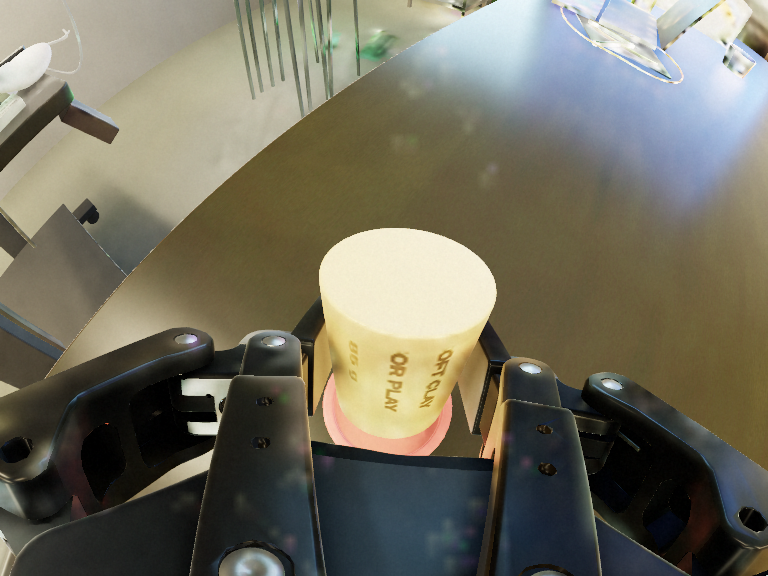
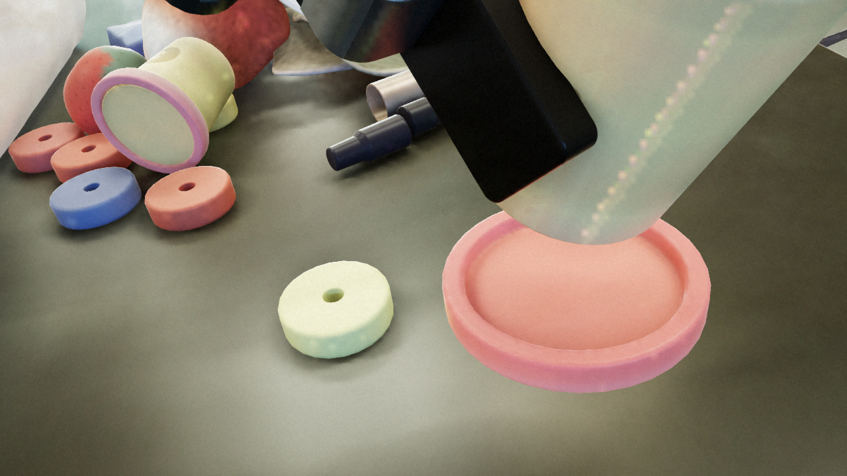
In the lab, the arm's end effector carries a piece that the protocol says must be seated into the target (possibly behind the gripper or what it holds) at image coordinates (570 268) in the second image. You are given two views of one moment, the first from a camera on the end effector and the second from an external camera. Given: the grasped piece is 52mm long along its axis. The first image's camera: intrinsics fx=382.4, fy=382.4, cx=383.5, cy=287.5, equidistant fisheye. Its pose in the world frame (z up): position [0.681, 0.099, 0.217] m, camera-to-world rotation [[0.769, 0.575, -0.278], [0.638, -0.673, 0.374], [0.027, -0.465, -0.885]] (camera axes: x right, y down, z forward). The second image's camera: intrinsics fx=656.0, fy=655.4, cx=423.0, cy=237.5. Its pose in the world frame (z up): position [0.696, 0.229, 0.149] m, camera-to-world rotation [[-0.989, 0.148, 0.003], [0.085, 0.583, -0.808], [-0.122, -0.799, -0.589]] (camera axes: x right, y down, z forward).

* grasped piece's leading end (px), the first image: (390, 392)
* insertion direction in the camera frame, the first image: [-0.03, 0.46, 0.88]
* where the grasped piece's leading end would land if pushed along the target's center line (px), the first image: (388, 405)
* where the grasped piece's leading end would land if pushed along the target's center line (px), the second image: (569, 268)
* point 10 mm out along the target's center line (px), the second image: (571, 230)
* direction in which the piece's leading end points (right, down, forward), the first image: [-0.08, 0.78, 0.63]
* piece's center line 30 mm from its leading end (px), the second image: (632, 30)
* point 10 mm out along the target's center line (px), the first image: (388, 400)
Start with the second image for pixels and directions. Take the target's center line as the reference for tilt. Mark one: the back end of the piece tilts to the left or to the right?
right
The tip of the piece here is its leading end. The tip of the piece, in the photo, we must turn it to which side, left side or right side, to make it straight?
right
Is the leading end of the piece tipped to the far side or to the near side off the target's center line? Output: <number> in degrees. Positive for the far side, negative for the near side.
16.5
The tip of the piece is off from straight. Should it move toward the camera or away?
toward
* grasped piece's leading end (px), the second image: (570, 163)
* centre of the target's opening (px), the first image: (387, 404)
